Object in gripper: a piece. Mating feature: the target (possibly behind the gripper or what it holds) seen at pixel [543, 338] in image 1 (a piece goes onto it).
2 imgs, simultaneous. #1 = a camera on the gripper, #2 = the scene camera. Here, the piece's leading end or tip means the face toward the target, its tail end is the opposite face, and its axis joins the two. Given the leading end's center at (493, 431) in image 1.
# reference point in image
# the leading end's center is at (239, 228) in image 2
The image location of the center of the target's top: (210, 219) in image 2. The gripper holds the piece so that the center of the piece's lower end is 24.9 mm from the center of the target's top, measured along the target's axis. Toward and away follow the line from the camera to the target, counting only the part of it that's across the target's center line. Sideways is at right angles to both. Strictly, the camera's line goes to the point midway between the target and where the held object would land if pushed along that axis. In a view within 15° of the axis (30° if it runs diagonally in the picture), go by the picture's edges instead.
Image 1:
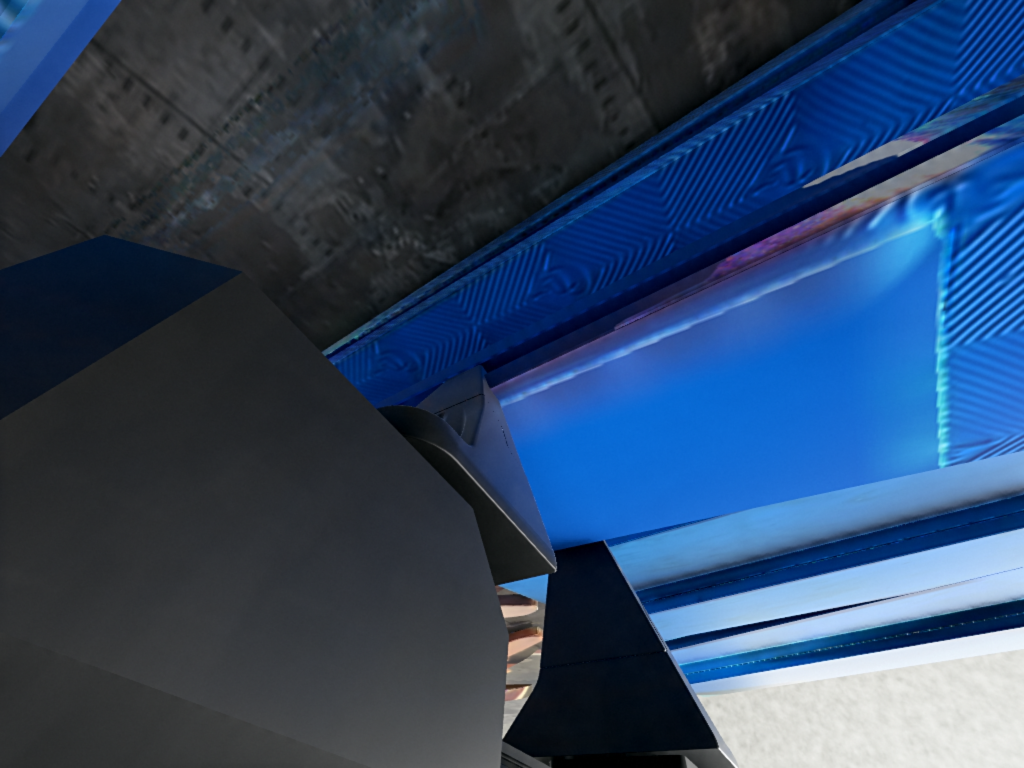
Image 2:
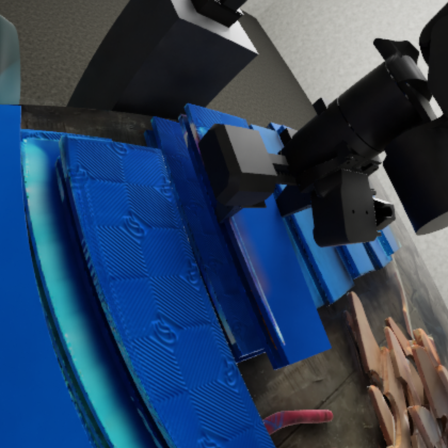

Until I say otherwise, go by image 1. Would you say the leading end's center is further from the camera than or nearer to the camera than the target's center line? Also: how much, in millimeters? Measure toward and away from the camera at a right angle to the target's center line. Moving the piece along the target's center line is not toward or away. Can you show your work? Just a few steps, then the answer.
Image 1: leading end at (493, 431), target at (543, 338)
Image 2: leading end at (239, 228), target at (210, 219)
Let g be the gap along the axis, d the offset away from image 1's camera, and s the offset to the right in image 1
s ≈ -19.7 mm
In image 1 it looks 29.1 mm out along the axis: 0.59 g + 0.8 d + 0.09 s = 29.1
In image 2 it looks 27.3 mm across the axis (down is positive): 0.87 d - 0.5 s = 27.3
Solving: g = 25.1 mm, d = 20.1 mm
=> further, 20.1 mm
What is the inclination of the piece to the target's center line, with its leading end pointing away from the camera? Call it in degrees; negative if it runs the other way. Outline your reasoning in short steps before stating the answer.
Leading end at (493, 431)
10 mm back along its center line: (490, 453)
If it were straight, that would be at (493, 454)
The difference has a component of 1.6 px nearer to the camera
At about 1.9 px/mm, that's 1.6 / 1.9 = 0.8 mm
Its tail end leans asin(0.8 / 10) = 5° that way, so its leading end points further from the camera
=> 5
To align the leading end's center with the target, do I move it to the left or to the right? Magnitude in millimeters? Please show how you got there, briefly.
Leading end at (493, 431), target at (543, 338)
Gap along the axis ≈ 24.9 mm
Pushed straight on, it lands at (493, 383)
Its miss has a component of 52.2 px to the left
Scale that way ≈ 2.65 px/mm
Offset = 52.2 / 2.65 = 19.7 mm
=> right, 19.7 mm
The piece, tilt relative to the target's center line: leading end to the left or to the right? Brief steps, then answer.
Leading end at (493, 431)
10 mm back along its center line: (490, 453)
If it were straight, that would be at (493, 454)
The difference has a component of 2.7 px to the left
At about 3.03 px/mm, that's 2.7 / 3.03 = 0.9 mm
Its tail end leans asin(0.9 / 10) = 5° that way, so its leading end points to the right
=> right
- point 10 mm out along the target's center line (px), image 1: (546, 356)
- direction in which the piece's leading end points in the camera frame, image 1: [0.07, -0.61, 0.79]
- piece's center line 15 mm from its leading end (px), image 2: (247, 221)
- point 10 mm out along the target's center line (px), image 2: (215, 214)
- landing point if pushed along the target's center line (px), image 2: (224, 241)
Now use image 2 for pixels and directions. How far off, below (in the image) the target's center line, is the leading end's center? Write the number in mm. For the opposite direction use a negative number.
27.6
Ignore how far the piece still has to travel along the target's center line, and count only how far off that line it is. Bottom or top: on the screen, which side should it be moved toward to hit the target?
top
